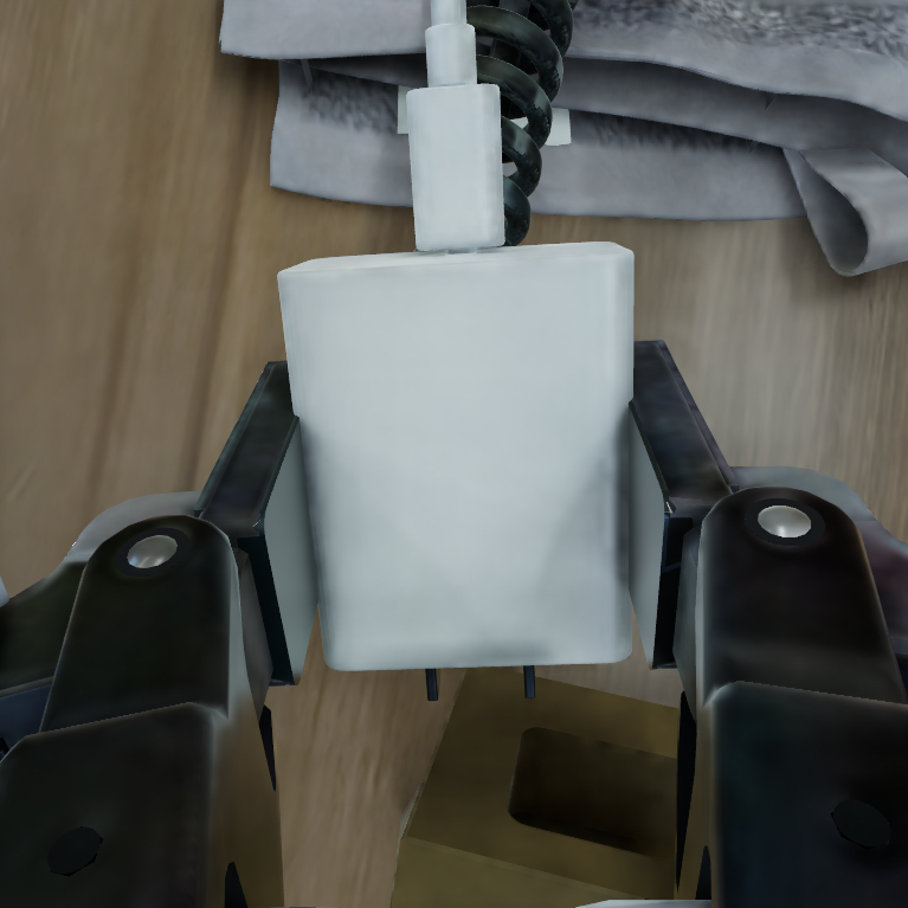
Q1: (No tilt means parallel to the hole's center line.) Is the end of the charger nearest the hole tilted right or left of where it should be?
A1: right
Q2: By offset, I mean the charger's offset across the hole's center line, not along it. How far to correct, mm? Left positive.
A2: -25 mm
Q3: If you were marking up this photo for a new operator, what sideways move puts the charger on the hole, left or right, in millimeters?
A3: Right, 25 mm
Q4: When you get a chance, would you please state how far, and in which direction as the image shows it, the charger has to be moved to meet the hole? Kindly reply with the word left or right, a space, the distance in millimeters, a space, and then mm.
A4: right 25 mm
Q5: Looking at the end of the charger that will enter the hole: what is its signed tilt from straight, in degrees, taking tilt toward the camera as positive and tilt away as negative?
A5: -3°
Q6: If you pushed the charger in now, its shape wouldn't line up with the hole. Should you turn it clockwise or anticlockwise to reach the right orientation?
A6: Turn it clockwise.
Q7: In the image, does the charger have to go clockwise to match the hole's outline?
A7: Yes.
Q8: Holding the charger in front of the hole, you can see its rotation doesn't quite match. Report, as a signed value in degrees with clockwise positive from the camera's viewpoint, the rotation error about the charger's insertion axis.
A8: -9 degrees
